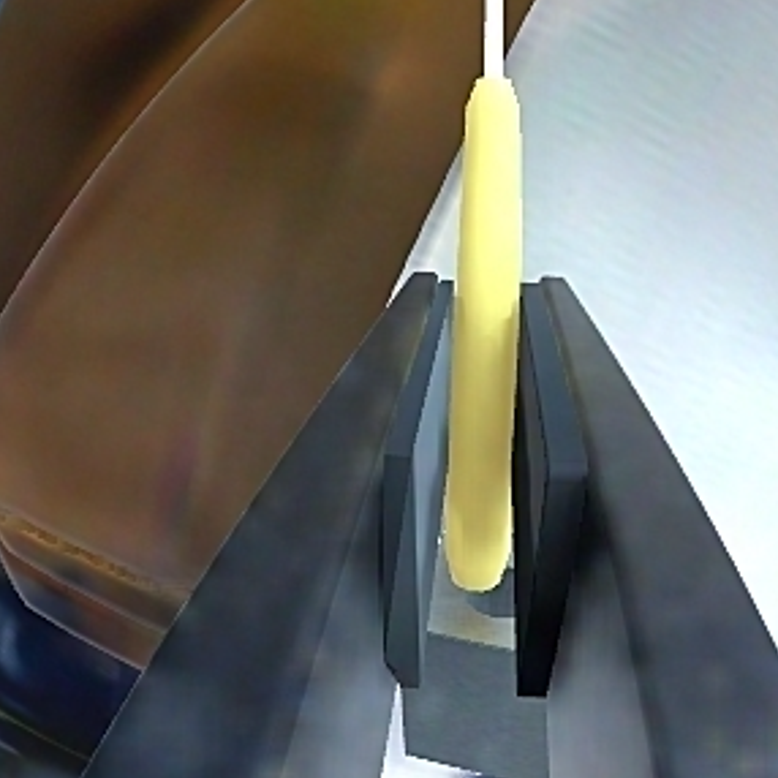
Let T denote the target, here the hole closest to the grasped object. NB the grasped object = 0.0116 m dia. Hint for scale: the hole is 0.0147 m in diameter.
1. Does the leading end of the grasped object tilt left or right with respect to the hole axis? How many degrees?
Right, 1 degree

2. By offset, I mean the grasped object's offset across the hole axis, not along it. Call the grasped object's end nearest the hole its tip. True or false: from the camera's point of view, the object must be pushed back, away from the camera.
True

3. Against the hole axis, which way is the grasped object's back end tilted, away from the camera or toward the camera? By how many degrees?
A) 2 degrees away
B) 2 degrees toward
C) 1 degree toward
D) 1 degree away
A

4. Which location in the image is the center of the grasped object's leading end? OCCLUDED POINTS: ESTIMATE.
[475, 583]

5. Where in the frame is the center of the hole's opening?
[502, 591]

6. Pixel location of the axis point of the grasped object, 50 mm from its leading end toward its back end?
[486, 316]

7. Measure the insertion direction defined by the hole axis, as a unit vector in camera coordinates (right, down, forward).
[-0.02, 0.90, 0.43]

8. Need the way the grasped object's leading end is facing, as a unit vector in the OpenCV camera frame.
[-0.01, 0.92, 0.40]

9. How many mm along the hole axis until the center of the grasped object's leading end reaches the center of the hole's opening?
3 mm

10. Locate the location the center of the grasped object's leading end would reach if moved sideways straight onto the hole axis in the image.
[503, 578]

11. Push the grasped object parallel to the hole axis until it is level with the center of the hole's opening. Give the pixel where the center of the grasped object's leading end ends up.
[475, 595]
